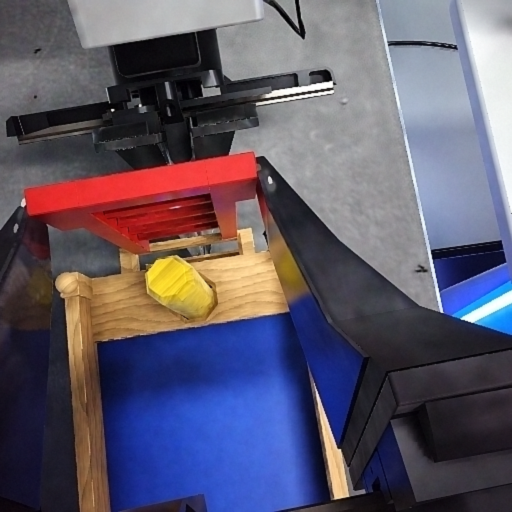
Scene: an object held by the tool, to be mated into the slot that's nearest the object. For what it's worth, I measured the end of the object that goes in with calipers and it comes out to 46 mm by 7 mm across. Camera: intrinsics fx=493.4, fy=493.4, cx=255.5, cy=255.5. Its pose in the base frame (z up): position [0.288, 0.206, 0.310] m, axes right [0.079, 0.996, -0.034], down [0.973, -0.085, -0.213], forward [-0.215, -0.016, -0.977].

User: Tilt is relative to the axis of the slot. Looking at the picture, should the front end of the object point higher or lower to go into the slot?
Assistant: lower
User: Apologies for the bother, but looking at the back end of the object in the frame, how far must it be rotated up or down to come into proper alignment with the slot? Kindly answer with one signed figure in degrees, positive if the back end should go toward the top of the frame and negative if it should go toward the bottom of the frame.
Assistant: +6°
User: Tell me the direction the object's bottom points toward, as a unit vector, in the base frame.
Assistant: [-0.11, -0.06, -0.99]
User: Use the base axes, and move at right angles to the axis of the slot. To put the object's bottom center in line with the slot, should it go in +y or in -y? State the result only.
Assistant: -y
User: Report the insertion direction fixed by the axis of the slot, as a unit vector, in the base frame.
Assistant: [0.00, 0.00, -1.00]
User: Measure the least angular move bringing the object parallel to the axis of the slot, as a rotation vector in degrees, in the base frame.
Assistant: [3, -6, 0]
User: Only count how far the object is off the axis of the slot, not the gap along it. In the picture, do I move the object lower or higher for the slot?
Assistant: Move it lower in the picture.
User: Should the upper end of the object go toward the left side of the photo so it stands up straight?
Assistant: Yes
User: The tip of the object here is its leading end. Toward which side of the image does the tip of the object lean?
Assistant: Left
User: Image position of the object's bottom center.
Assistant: (186, 239)
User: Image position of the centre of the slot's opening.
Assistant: (186, 252)
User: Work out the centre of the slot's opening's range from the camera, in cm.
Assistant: 22.8 cm
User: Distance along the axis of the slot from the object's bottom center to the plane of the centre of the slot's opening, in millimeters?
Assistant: 3.7 mm
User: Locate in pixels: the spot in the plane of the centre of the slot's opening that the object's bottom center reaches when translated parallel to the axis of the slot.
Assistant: (187, 241)
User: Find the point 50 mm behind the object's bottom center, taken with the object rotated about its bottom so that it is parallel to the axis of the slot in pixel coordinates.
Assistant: (162, 205)
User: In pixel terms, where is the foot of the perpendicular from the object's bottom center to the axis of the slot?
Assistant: (185, 250)
